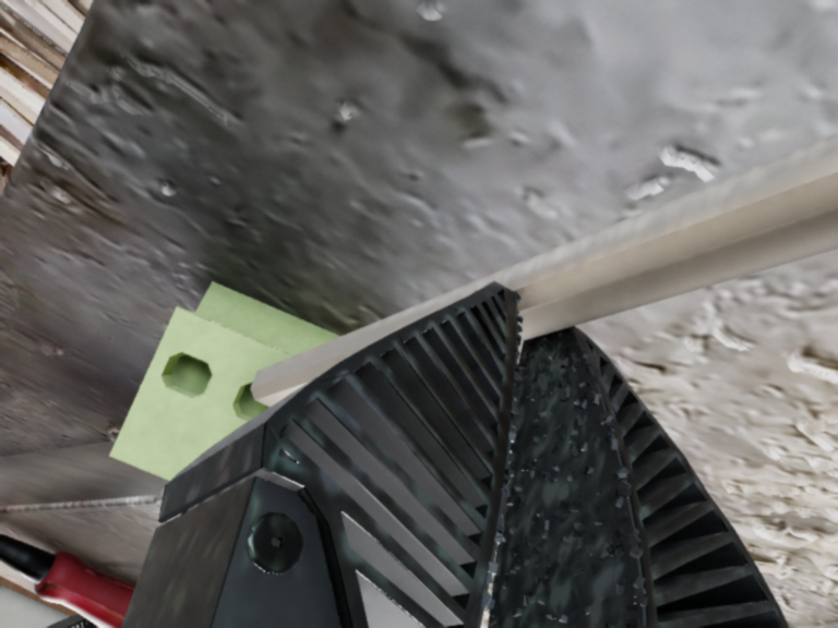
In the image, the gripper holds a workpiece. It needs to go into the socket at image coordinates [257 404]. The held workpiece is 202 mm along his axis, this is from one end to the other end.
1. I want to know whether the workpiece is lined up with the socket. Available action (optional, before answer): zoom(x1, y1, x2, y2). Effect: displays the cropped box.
zoom(170, 270, 350, 450)
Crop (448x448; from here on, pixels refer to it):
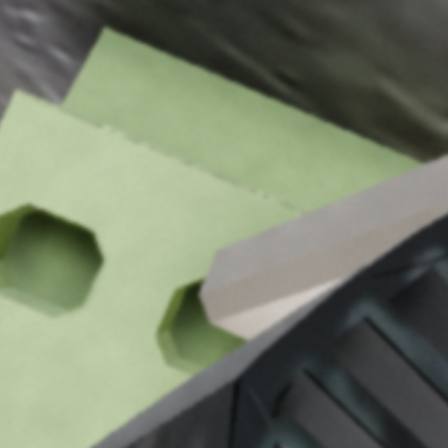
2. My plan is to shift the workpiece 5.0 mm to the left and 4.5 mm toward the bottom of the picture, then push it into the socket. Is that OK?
No. Swing the workpiece's back end 24° to the left and 9° toward the bottom of the picture, pivoting on its leading end. Then make that move, and guide it straight in.
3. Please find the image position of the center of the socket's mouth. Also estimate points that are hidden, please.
(217, 334)
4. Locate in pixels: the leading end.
(256, 295)
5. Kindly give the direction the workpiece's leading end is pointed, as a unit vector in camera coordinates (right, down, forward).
[-0.50, 0.20, 0.85]
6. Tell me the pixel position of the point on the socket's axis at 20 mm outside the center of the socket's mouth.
(200, 344)
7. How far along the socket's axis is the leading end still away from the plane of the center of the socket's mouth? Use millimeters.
Can't tell exactly when looking along the axis: roughly 14 to 38 mm. A look from the side would settle it.
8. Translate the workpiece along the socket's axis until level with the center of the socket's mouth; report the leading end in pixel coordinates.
(267, 289)
